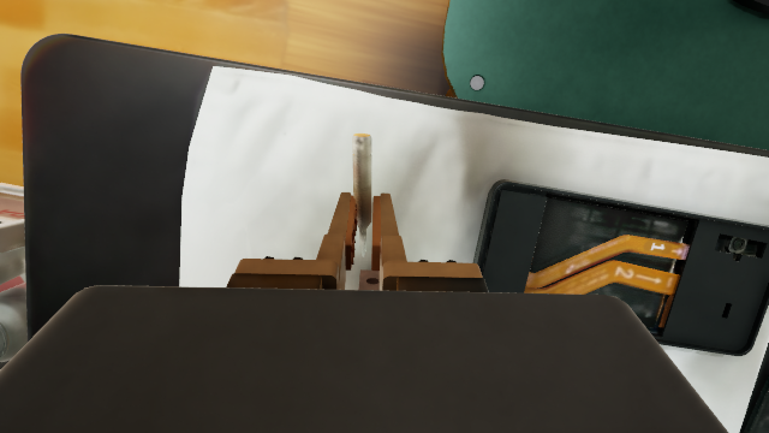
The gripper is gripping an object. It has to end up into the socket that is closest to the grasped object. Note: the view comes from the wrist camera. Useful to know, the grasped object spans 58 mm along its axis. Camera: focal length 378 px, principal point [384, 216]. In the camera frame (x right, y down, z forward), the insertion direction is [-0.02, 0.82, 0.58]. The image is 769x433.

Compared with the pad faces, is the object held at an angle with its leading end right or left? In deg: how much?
right, 1 degree
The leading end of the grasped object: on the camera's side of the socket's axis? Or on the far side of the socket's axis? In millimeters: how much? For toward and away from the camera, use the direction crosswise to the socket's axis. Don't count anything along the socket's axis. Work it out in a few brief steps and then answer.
Leading end at [363, 256], socket at [372, 281]
Gap along the axis ≈ 34.2 mm
Pushed straight in, it lands at [364, 307]
Its miss has a component of 25.8 px towards the camera
Scale that way ≈ 1.4 px/mm
Offset = 25.8 / 1.4 = 18.4 mm
Final answer: camera's side, 18.4 mm
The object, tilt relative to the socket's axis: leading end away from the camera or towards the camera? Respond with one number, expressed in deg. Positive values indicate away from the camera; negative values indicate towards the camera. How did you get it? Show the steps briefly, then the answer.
If it were straight, the object would be seen about 49° from end-on
It's seen about 53° from end-on
Its rear end leans 53 - 49 = 4° away from the camera, so its leading end points towards the camera
Final answer: -4
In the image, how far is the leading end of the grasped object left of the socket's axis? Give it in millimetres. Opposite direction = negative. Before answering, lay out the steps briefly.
Leading end at [363, 256], socket at [372, 281]
Gap along the axis ≈ 34.2 mm
Pushed straight in, it lands at [364, 307]
Its miss has a component of 8.9 px left
Scale that way ≈ 1.88 px/mm
Offset = 8.9 / 1.88 = 4.7 mm
Final answer: 4.7
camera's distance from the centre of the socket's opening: 21.2 cm
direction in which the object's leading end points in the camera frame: [-0.02, 0.86, 0.51]
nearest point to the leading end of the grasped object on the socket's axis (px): [372, 231]
